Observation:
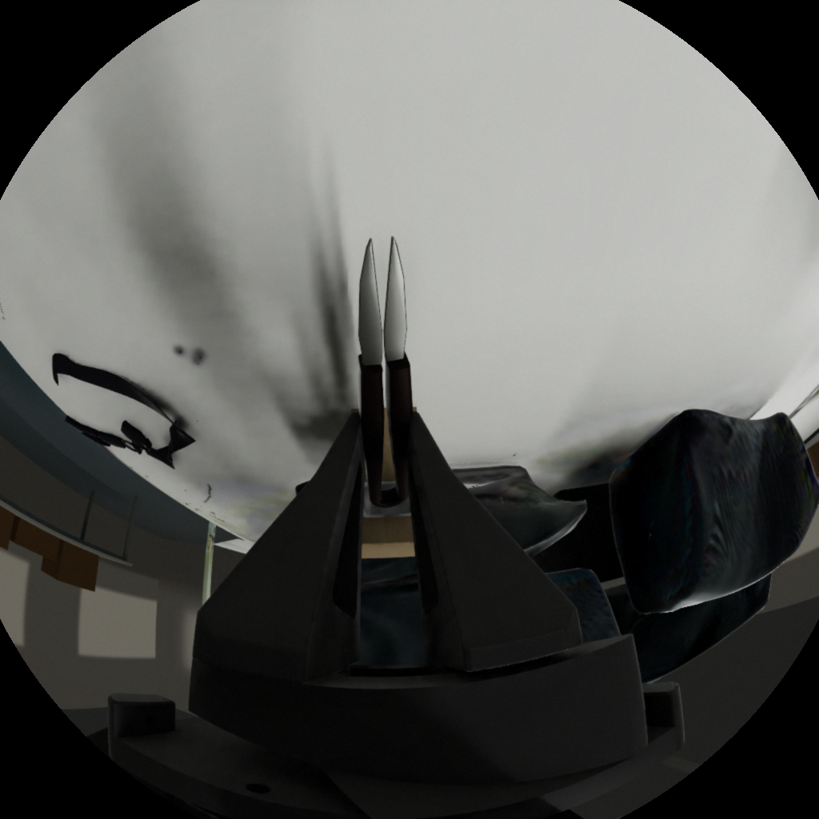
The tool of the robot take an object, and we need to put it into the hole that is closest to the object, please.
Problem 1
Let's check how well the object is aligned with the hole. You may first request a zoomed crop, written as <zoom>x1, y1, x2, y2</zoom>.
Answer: <zoom>310, 380, 480, 550</zoom>
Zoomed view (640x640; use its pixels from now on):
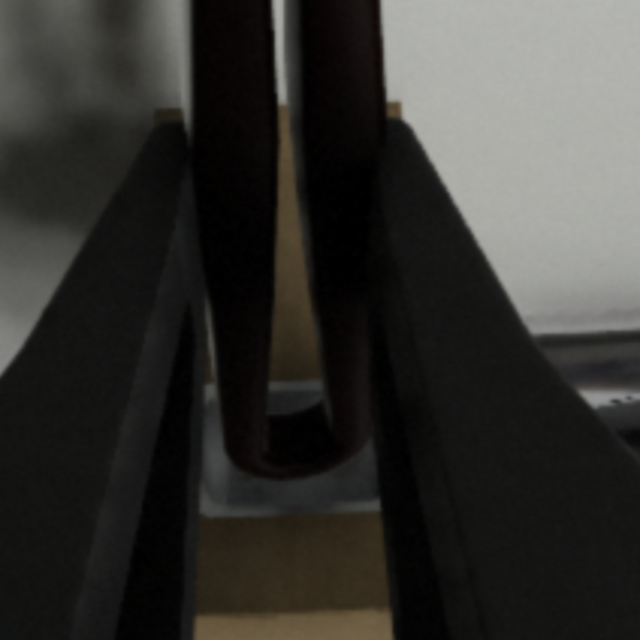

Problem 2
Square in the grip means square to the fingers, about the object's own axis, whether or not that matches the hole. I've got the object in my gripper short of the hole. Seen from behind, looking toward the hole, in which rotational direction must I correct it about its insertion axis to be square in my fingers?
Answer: Clockwise

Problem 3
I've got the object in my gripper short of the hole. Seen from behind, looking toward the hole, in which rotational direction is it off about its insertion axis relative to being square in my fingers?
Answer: Counter-clockwise

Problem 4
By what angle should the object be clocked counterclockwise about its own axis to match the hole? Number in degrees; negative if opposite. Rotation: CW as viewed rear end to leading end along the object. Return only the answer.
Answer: -9

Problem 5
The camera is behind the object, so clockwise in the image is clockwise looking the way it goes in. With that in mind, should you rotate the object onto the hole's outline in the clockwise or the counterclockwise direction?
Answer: Rotate it in the clockwise direction.

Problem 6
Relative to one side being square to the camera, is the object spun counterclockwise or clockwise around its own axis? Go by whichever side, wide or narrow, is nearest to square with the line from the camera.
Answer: Counterclockwise

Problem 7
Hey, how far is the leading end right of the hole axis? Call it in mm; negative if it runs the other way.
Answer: 0.0

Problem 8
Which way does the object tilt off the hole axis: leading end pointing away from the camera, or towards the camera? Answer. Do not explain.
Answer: Towards

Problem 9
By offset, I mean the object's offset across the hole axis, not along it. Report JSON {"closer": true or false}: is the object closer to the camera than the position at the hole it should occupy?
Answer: {"closer": true}

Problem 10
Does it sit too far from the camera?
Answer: No.

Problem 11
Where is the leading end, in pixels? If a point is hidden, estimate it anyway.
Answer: (296, 455)

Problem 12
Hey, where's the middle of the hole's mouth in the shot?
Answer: (295, 446)

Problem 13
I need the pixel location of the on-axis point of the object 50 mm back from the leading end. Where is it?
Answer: (283, 157)

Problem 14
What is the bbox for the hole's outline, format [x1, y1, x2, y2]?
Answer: [203, 386, 391, 507]

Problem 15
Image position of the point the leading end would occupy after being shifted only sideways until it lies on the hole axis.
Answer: (294, 436)

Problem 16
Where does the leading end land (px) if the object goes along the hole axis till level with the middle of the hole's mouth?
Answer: (297, 465)

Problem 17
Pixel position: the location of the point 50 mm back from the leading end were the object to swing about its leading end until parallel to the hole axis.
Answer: (283, 247)

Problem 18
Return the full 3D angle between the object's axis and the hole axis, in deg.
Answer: 10°
